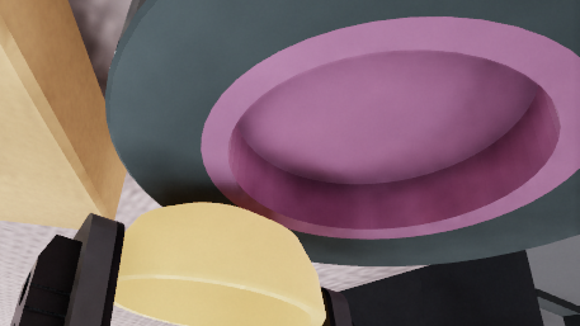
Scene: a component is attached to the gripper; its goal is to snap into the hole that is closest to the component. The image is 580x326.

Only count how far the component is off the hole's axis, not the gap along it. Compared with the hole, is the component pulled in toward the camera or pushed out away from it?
Pushed out
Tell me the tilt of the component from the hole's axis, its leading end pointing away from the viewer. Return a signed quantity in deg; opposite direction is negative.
-3
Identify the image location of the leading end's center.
(216, 226)
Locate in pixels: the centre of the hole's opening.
(371, 163)
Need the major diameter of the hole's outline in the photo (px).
334
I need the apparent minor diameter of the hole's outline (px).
176
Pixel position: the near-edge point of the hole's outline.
(411, 49)
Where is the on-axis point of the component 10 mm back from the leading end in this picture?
(211, 267)
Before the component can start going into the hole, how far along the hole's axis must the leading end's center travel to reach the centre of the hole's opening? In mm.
2.2 mm
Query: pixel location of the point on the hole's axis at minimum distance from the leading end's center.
(372, 174)
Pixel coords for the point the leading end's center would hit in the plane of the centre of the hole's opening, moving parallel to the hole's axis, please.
(217, 218)
